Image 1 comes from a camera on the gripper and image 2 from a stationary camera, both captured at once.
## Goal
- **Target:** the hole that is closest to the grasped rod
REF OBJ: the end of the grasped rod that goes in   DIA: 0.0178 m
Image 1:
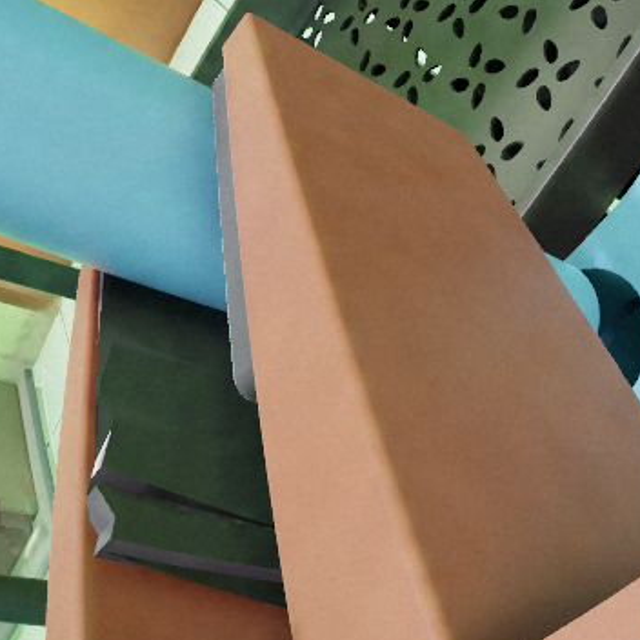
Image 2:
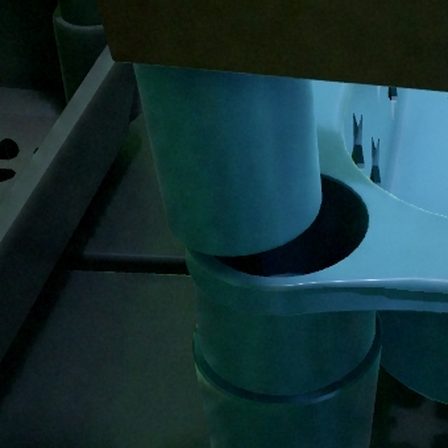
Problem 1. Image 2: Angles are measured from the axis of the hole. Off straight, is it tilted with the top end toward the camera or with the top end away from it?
Top away

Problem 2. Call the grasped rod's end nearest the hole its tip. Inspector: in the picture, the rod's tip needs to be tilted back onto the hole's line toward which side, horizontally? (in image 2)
Left

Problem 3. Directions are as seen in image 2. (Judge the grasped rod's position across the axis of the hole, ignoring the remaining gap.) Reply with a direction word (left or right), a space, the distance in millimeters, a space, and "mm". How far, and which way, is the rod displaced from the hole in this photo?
left 4.4 mm

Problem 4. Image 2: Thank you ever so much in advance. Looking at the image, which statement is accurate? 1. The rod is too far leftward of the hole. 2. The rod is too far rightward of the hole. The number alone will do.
1

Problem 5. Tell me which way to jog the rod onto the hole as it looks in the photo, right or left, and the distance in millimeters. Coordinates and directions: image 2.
Right, 4.4 millimeters

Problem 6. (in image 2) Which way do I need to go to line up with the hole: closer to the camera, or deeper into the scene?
Deeper into the scene.
